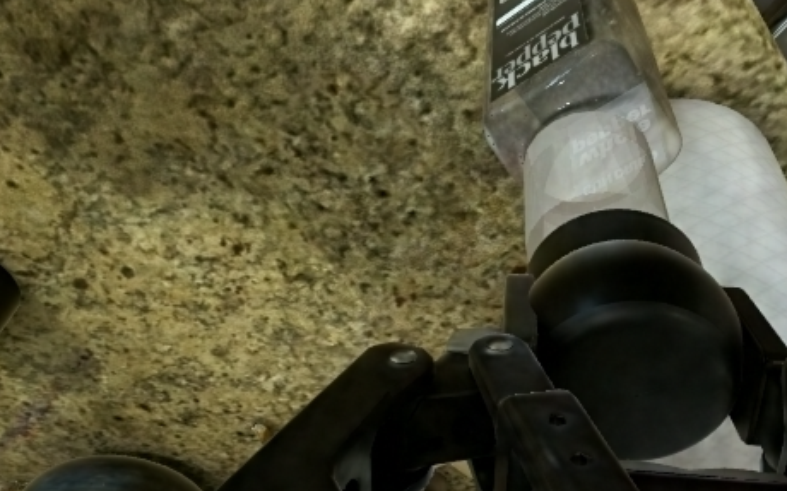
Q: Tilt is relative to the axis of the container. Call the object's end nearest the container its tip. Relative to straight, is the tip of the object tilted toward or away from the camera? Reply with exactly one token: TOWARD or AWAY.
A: AWAY
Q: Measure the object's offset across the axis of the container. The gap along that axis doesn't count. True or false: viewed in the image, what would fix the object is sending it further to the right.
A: False
